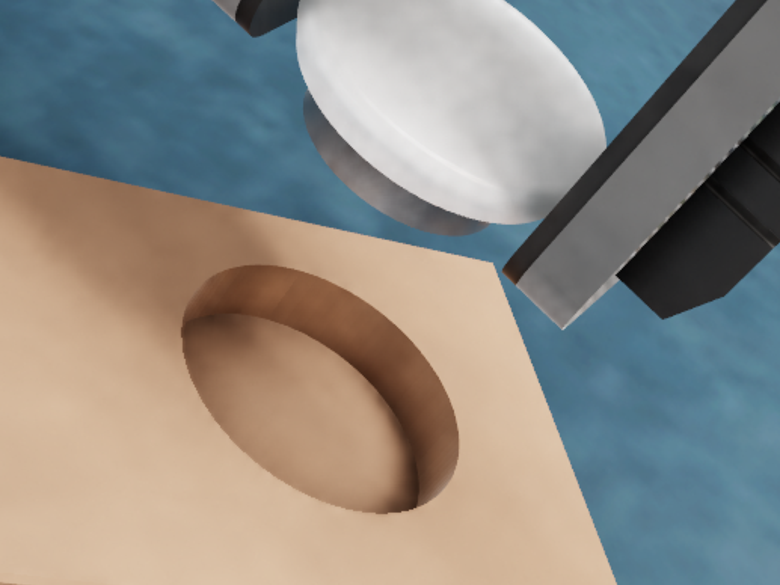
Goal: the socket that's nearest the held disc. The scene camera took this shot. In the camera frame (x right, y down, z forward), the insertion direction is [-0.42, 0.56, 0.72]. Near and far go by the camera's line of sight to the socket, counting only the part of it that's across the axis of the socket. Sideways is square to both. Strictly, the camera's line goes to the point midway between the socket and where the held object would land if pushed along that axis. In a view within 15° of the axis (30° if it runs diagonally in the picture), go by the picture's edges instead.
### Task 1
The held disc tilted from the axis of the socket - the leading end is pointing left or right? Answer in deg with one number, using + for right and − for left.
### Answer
0

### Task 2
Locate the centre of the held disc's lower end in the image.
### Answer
(403, 150)

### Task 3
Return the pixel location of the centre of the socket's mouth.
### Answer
(323, 384)

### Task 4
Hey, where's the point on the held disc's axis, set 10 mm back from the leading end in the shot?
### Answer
(468, 61)

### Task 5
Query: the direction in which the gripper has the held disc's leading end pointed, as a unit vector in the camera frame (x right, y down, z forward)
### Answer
[-0.41, 0.56, 0.72]

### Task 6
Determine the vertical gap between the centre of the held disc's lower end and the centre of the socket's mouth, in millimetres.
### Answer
25 mm

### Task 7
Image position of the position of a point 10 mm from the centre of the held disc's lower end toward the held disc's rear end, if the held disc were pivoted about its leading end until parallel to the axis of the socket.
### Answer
(469, 60)

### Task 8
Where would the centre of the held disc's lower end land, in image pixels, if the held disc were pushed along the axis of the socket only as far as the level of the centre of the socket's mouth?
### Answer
(260, 344)
